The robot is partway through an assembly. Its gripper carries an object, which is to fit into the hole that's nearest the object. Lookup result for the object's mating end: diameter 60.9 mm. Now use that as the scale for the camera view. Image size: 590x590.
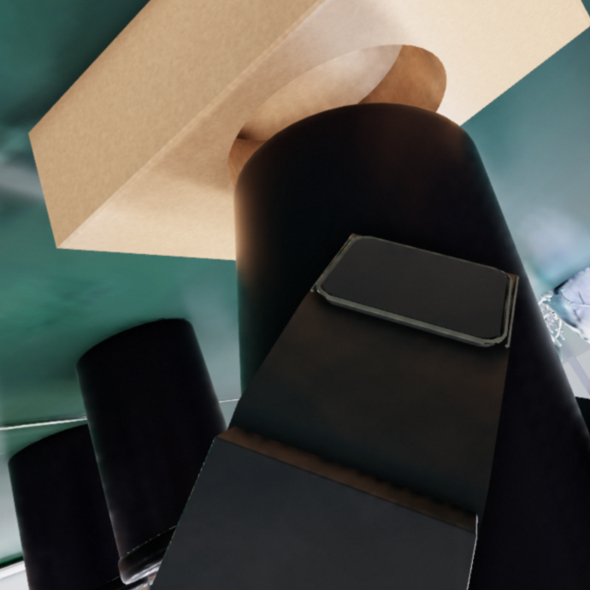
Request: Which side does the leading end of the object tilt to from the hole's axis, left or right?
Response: right

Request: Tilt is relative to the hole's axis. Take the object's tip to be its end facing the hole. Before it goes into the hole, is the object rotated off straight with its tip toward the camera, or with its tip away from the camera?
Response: It's rotated with its tip away from the camera.

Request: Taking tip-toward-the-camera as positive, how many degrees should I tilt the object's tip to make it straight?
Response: 14 degrees

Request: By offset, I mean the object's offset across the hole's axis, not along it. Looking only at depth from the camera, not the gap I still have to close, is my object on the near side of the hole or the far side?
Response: It's on the near side.

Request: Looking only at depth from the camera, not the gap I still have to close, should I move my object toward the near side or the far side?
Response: Toward the far side.
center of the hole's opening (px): (341, 132)
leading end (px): (358, 190)
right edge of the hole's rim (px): (446, 74)
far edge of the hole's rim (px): (364, 175)
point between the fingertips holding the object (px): (432, 315)
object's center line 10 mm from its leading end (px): (365, 223)
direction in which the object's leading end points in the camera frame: [-0.15, -0.75, 0.65]
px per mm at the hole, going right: 3.8
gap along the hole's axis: 17.3 mm
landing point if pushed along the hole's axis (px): (329, 136)
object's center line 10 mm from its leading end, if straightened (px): (376, 223)
